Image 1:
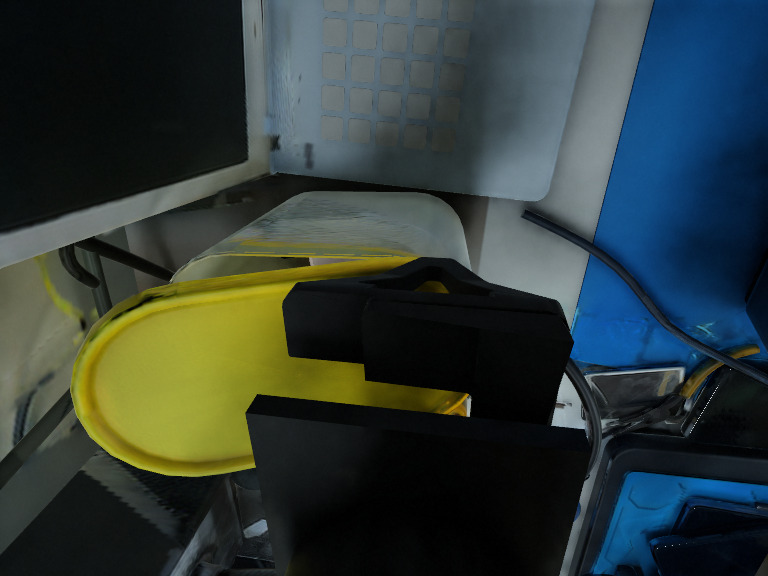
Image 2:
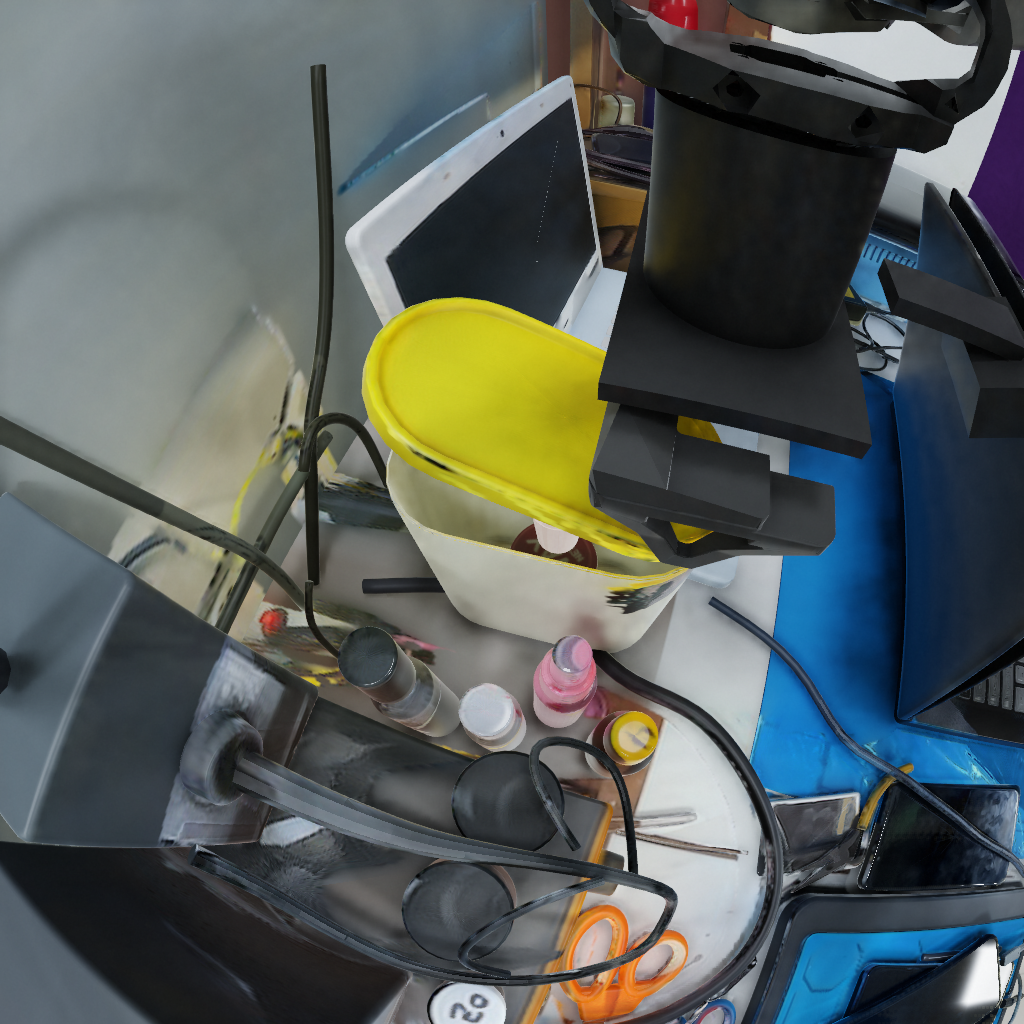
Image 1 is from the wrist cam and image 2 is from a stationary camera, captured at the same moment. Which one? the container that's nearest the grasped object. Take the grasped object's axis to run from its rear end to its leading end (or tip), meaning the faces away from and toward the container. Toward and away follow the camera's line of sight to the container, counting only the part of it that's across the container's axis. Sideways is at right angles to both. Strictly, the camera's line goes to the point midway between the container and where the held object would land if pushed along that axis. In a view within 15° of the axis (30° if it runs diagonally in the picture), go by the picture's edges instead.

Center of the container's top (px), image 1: (317, 332)
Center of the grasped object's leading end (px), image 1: (299, 363)
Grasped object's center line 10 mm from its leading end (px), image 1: (301, 377)
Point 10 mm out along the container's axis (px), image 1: (311, 343)
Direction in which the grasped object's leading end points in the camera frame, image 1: [-0.24, -0.43, 0.87]
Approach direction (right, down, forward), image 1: [0.14, -0.43, 0.89]
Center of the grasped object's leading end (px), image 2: (558, 427)
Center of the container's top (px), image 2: (551, 478)
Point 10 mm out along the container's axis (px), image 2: (551, 465)
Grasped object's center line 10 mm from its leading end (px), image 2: (567, 414)
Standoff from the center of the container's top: 32.4 mm
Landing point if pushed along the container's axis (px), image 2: (556, 471)
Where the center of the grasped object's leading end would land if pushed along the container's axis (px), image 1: (319, 325)
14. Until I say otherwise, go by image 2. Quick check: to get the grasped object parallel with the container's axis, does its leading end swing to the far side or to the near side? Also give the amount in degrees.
Near side, 6 degrees
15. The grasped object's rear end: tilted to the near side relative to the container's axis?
Yes
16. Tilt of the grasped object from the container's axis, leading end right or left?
Left
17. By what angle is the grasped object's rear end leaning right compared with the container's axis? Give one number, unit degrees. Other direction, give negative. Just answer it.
21
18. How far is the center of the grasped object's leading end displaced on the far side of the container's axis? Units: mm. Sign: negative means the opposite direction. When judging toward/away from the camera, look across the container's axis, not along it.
3.8
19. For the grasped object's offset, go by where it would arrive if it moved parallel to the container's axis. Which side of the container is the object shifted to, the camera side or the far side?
The far side, 3.8 mm.
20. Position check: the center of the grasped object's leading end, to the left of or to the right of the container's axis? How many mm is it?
Right, 2.6 mm
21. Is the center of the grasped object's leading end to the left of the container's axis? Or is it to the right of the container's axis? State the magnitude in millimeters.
Right, 2.6 mm
